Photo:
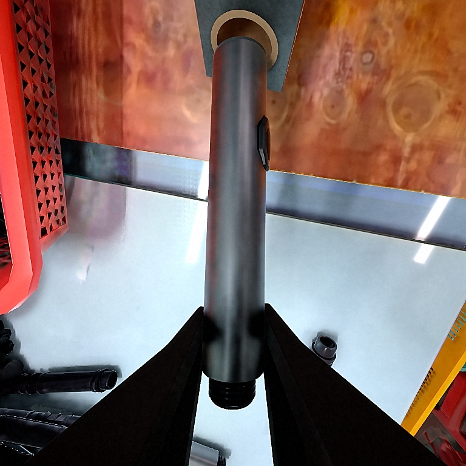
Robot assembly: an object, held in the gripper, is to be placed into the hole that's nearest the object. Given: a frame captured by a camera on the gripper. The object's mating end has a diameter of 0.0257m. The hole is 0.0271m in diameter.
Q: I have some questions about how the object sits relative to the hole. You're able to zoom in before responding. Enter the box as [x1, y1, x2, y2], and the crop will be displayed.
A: [80, 0, 370, 290]
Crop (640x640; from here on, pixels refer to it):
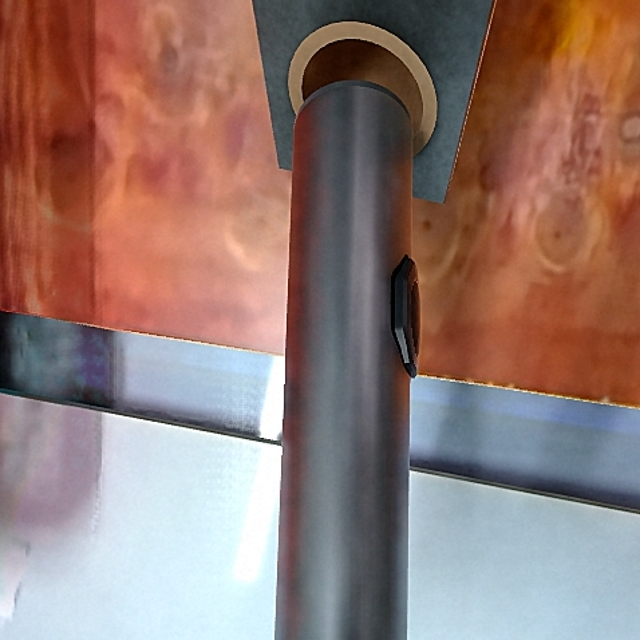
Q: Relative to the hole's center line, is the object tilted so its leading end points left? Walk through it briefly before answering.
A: Leading end at (353, 133)
50 mm back along its center line: (347, 354)
If it were straight, that would be at (292, 342)
The difference has a component of 56.9 px right
At about 4.92 px/mm, that's 56.9 / 4.92 = 11.6 mm
Its back end leans asin(11.6 / 50) = 13° that way, so its leading end points left
Final answer: yes
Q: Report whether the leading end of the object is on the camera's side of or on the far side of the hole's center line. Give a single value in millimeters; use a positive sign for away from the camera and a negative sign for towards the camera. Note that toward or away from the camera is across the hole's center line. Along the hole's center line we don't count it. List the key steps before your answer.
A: Leading end at (353, 133), hole at (361, 105)
Gap along the axis ≈ 7.1 mm
Pushed straight in, it lands at (361, 106)
Its miss has a component of 1.3 px away from the camera
Scale that way ≈ 4.07 px/mm
Offset = 1.3 / 4.07 = 0.3 mm
Final answer: 0.3
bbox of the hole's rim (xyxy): [302, 39, 423, 157]
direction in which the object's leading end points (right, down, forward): [0.03, -0.99, 0.11]
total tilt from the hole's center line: 13°
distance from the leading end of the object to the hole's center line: 0.3 mm
